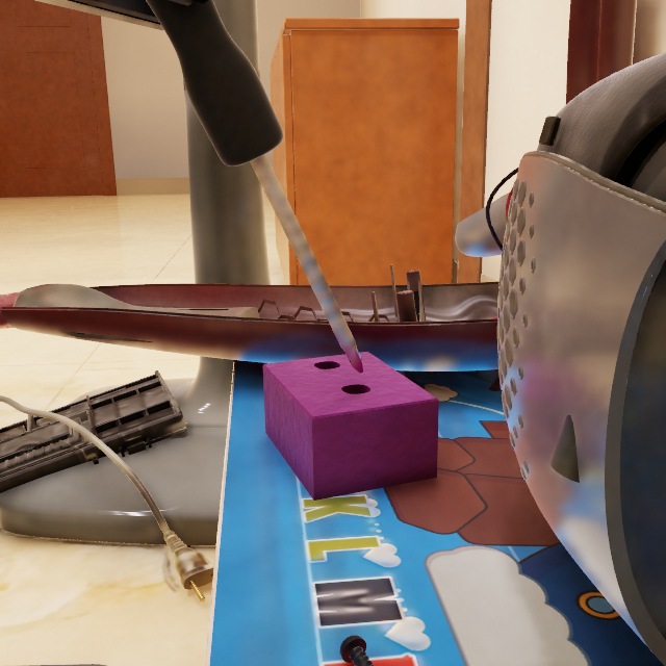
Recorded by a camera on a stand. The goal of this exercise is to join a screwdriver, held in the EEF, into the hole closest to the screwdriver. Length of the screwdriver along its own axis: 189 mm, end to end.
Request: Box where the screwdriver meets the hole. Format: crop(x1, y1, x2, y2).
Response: crop(290, 260, 430, 400)
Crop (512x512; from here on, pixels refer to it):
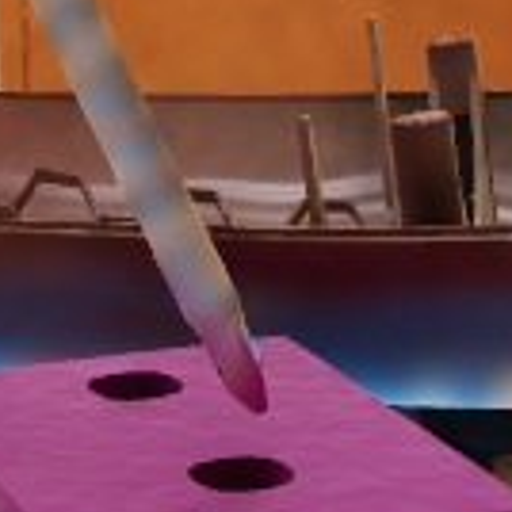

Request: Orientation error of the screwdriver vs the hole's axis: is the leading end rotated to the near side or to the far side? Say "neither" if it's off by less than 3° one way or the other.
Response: far side

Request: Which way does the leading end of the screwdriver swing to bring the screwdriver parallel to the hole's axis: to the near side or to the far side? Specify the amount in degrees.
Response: 11° to the near side

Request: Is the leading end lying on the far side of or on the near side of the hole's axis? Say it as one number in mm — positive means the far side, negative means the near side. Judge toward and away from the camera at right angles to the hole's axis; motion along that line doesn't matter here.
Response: 0.7

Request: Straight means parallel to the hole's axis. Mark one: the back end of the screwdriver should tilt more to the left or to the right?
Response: right

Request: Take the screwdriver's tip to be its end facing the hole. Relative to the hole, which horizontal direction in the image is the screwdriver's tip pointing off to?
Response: Right
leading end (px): (262, 411)
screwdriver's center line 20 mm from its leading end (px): (166, 213)
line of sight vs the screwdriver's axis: 63°
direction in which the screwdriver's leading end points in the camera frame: [0.41, 0.82, 0.39]
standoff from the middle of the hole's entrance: 5.3 mm
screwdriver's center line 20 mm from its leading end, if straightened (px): (261, 179)
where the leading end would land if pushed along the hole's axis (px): (262, 470)
